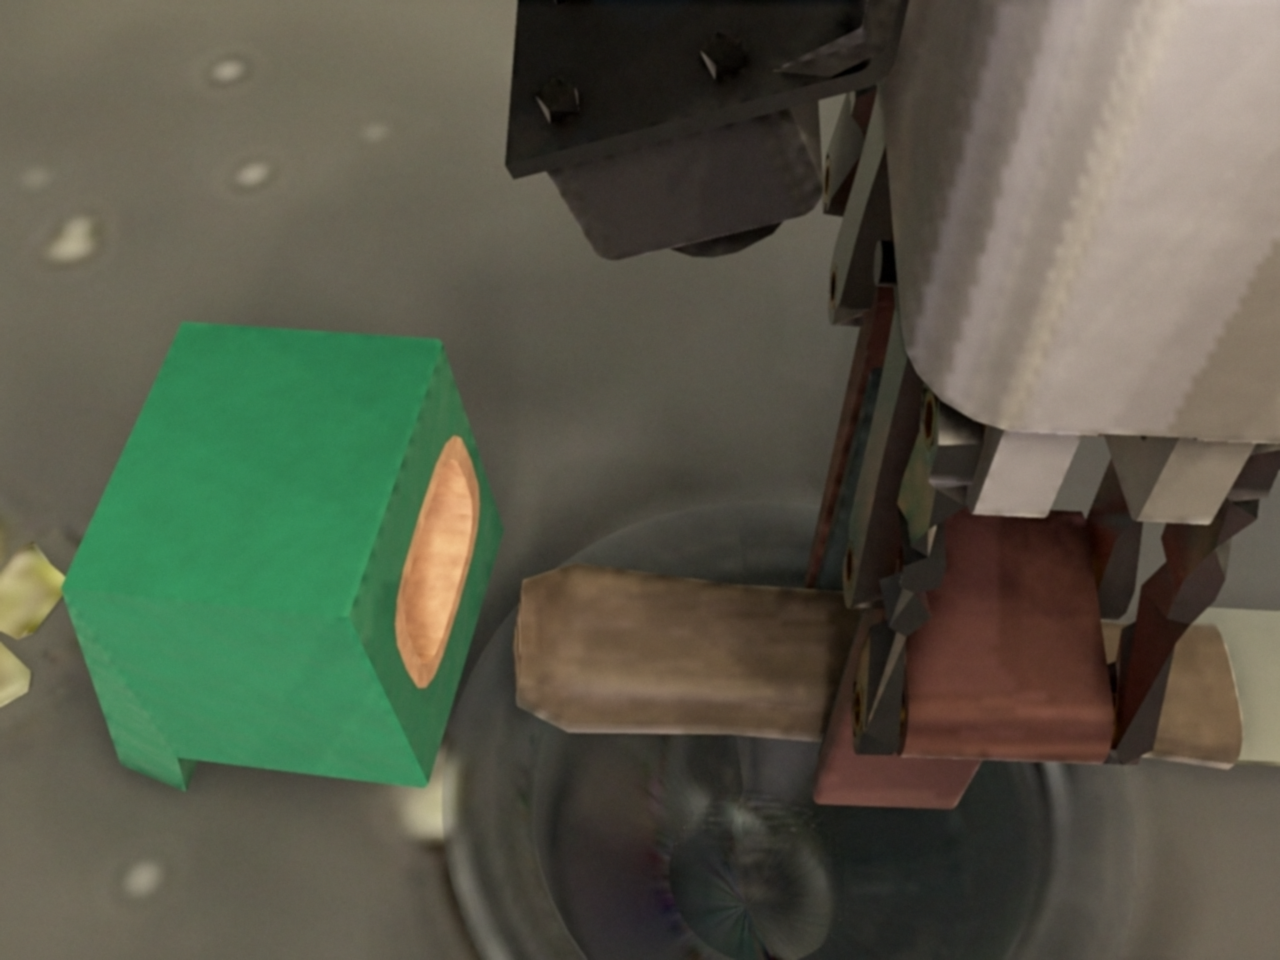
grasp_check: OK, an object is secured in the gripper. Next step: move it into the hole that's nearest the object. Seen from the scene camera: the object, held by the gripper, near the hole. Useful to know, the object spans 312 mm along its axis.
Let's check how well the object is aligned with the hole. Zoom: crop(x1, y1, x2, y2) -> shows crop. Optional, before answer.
crop(380, 360, 980, 960)
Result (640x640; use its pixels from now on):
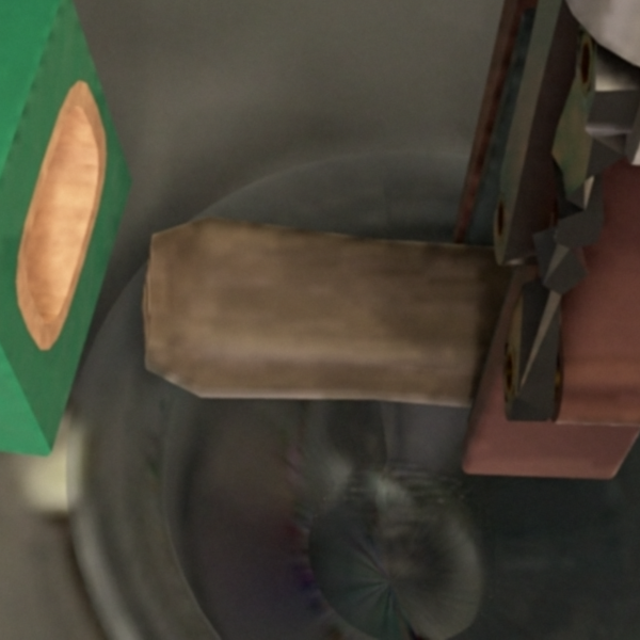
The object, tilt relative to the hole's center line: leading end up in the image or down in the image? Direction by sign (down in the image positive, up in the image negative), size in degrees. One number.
+1
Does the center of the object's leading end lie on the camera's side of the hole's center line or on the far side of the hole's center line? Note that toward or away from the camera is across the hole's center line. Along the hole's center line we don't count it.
Far side
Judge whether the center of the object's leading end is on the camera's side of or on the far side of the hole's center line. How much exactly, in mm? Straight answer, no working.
Far side, 13.4 mm
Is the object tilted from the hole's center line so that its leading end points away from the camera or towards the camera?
Towards
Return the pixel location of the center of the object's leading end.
(141, 300)
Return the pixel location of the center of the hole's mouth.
(63, 214)
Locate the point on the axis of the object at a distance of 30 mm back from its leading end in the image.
(358, 316)
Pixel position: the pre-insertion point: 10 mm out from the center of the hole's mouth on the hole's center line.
(136, 221)
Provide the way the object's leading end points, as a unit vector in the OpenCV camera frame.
[-0.99, -0.08, -0.09]
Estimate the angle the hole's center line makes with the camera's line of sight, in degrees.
71°
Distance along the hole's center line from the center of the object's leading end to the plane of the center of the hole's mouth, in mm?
7.9 mm
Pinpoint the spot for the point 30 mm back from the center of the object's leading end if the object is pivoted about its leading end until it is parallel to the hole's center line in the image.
(356, 322)
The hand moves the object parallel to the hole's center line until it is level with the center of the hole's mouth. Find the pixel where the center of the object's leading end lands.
(87, 294)
